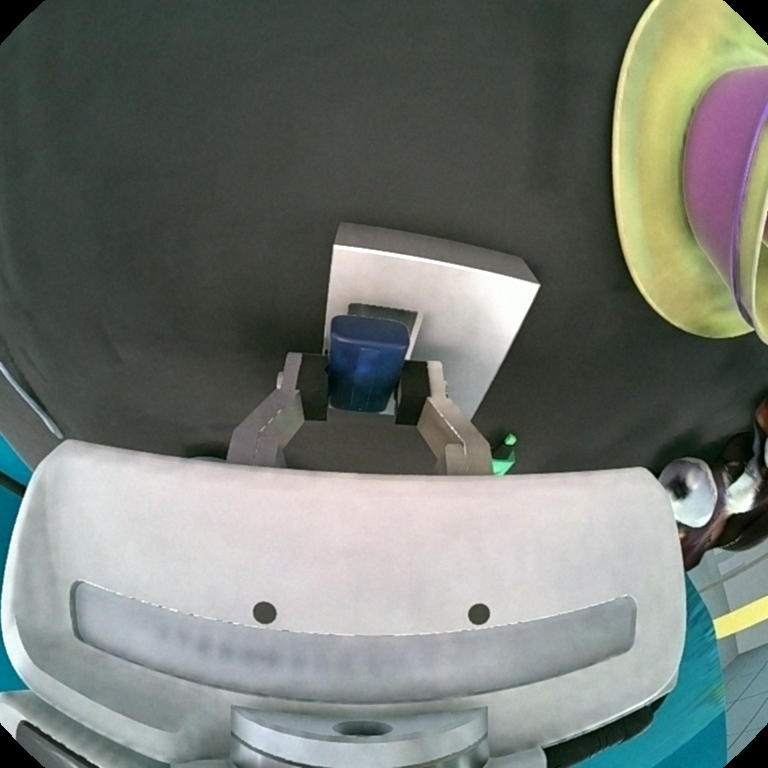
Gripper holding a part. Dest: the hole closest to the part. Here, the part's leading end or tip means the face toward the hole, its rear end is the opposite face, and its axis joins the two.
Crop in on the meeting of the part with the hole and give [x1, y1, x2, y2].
[280, 240, 500, 460]
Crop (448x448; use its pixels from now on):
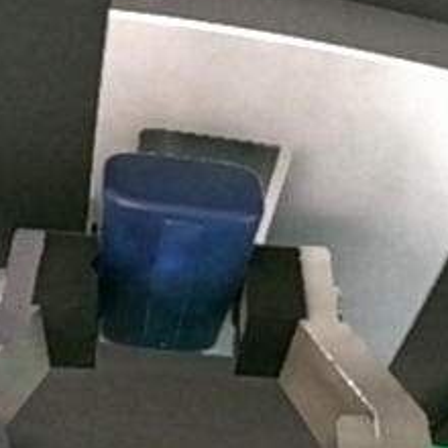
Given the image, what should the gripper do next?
Swing the part's rear end 5.4° to the near side, pivoting on its leading end. Shift the part 5.2 mm right and 3.4 mm to the far side. Then guide it straight in.
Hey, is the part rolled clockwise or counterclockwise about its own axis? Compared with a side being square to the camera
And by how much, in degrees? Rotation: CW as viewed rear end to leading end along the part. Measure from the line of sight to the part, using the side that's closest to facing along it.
Clockwise, 4.7°
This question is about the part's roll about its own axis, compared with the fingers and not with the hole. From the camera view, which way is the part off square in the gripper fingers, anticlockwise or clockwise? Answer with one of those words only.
clockwise
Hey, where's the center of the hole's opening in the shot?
[198, 224]
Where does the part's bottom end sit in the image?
[169, 233]
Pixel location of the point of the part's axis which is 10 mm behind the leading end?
[167, 277]
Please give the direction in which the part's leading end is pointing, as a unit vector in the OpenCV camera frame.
[0.00, -0.78, 0.63]
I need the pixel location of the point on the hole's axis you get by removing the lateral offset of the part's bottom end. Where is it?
[198, 249]
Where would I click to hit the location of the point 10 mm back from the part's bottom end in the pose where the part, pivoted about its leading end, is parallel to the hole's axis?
[167, 273]
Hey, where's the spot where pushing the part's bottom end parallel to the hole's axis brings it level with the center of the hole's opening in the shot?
[170, 209]
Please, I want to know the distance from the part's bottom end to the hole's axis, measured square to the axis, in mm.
6.2 mm
